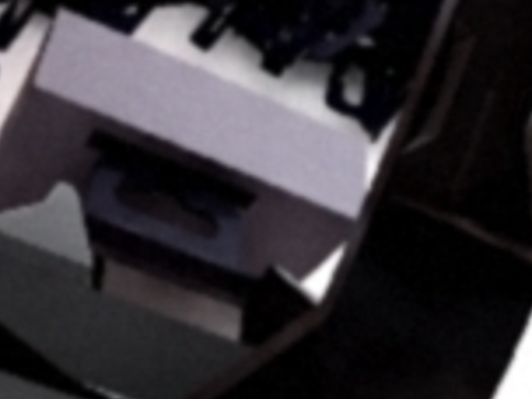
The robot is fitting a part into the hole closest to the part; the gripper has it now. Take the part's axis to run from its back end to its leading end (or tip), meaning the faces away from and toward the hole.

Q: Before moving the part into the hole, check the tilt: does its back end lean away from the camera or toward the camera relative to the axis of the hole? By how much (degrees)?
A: Toward, 1 degree

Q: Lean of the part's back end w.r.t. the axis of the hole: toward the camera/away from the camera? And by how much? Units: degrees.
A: Toward, 1 degree

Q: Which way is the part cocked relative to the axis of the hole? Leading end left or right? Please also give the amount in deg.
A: 0 degrees
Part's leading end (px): [171, 179]
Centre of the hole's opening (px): [172, 170]
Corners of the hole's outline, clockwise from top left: [94, 128], [258, 195], [245, 210], [84, 145]
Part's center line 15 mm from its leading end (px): [163, 224]
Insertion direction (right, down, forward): [0.13, -0.76, 0.63]
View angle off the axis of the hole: 49 degrees
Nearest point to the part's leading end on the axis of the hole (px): [172, 173]
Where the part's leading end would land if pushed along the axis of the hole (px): [171, 176]
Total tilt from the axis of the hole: 1 degree
